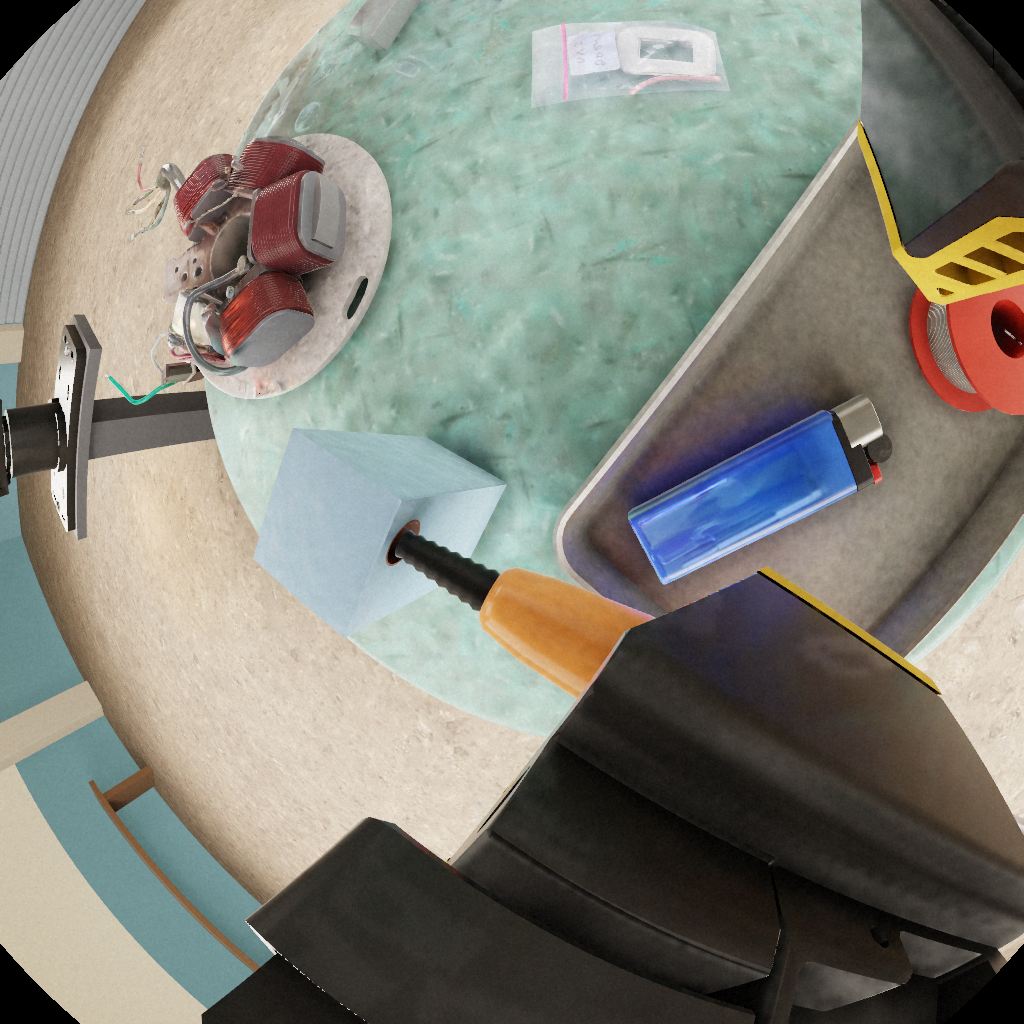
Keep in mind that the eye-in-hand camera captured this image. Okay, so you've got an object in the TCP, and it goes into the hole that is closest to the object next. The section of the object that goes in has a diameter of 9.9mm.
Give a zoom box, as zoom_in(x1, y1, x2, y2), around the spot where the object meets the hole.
zoom_in(330, 450, 540, 660)
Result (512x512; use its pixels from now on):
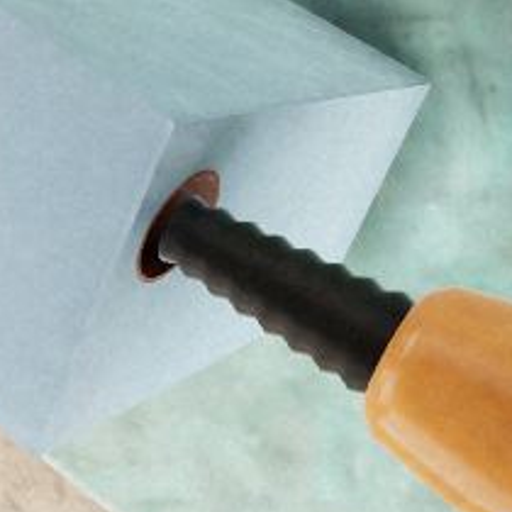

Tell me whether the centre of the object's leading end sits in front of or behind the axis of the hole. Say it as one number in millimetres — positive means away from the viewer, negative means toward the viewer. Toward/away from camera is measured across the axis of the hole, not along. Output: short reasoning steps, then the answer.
Leading end at [176, 225], hole at [179, 226]
Gap along the axis ≈ 1.1 mm
Pushed straight in, it lands at [167, 219]
Its miss has a component of 13.8 px toward the viewer
Scale that way ≈ 4.08 px/mm
Offset = 13.8 / 4.08 = 3.4 mm
Final answer: -3.4

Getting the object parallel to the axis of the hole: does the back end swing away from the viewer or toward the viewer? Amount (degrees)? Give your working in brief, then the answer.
If it were straight, the object would be seen about 68° from end-on
It's seen about 68° from end-on
Its back end leans 68 - 68 = 0°
Final answer: 0°

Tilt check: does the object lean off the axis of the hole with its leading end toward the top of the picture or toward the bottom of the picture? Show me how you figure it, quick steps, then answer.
Leading end at [176, 225]
20 mm back along its center line: [362, 333]
If it were straight, that would be at [355, 344]
The difference has a component of 13.4 px toward the top of the picture
At about 11.46 px/mm, that's 13.4 / 11.46 = 1.2 mm
Its back end leans asin(1.2 / 20) = 3° that way, so its leading end points toward the bottom of the picture
Final answer: down

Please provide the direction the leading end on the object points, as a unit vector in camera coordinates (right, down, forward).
[-0.87, -0.45, 0.20]
